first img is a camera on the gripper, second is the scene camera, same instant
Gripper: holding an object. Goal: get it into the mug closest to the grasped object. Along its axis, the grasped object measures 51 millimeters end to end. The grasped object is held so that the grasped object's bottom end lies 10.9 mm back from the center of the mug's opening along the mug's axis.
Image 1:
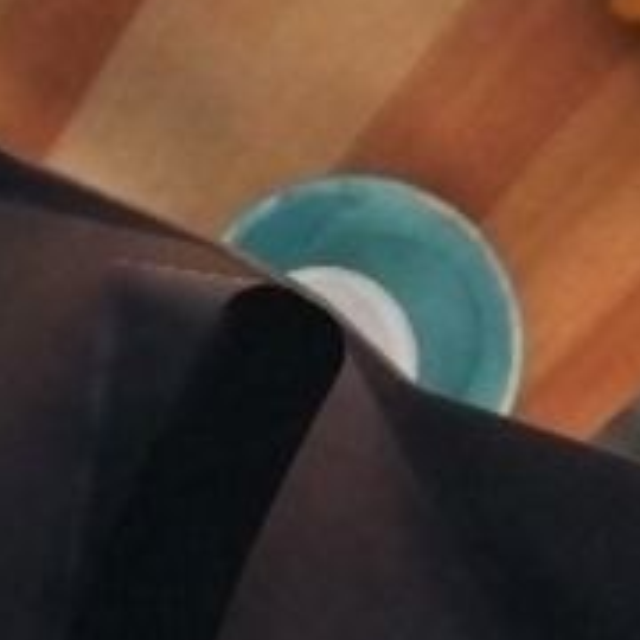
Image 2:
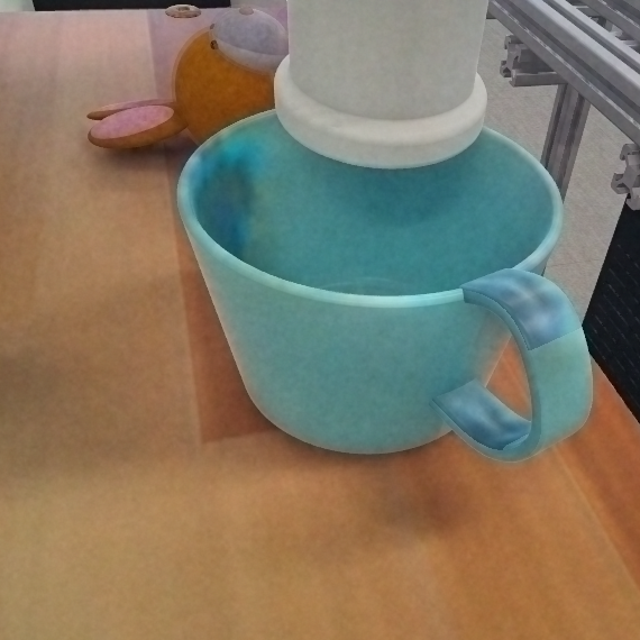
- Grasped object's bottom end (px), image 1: (324, 361)
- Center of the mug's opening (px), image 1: (338, 353)
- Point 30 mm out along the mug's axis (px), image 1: (291, 374)
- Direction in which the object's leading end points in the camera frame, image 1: [0.42, -0.23, 0.88]
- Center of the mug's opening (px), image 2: (374, 180)
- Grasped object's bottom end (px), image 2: (380, 112)
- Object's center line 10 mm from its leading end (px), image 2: (384, 42)
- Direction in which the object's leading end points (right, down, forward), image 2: [-0.09, 0.65, 0.75]
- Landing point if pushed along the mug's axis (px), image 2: (376, 180)
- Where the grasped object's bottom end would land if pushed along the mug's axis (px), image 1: (338, 354)
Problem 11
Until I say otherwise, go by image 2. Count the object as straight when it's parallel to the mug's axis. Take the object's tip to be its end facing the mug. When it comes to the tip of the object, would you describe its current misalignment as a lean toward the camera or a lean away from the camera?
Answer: Away
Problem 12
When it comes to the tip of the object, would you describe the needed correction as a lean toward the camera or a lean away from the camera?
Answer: Toward
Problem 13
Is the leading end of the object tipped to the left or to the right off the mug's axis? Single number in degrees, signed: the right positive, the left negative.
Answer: -1
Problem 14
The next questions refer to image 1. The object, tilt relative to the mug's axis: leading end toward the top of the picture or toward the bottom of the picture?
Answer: Up
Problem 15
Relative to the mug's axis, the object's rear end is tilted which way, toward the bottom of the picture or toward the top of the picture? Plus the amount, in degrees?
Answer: 3° down
